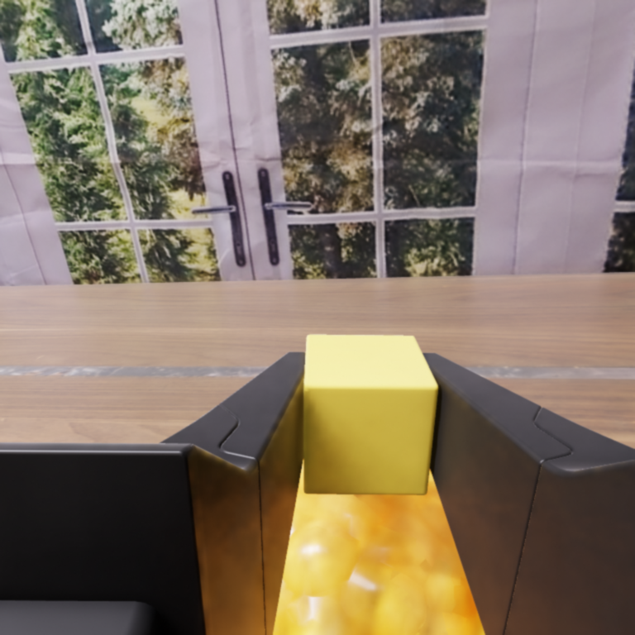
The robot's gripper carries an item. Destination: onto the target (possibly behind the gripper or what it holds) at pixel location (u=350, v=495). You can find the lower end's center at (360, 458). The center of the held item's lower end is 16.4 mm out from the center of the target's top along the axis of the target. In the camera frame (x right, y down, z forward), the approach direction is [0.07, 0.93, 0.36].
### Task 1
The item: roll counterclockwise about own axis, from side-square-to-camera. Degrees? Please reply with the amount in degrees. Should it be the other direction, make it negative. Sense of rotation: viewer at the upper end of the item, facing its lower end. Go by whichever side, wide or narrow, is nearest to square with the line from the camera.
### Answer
6

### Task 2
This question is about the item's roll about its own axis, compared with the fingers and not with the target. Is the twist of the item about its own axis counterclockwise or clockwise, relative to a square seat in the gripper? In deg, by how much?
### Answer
0°

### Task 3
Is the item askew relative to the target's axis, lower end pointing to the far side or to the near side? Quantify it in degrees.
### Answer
near side, 1°

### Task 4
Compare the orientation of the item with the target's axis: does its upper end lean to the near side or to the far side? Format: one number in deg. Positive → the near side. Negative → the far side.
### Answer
-1

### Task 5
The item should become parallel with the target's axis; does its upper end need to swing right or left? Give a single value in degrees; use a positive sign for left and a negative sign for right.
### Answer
5

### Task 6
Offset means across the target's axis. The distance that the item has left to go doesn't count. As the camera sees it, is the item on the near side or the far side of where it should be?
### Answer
the near side

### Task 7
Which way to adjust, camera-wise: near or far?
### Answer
Far.

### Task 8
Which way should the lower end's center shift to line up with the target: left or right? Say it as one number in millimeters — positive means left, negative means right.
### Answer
2.8

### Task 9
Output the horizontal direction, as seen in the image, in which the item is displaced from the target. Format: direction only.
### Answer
right
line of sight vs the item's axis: 54°
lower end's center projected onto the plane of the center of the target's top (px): (363, 515)
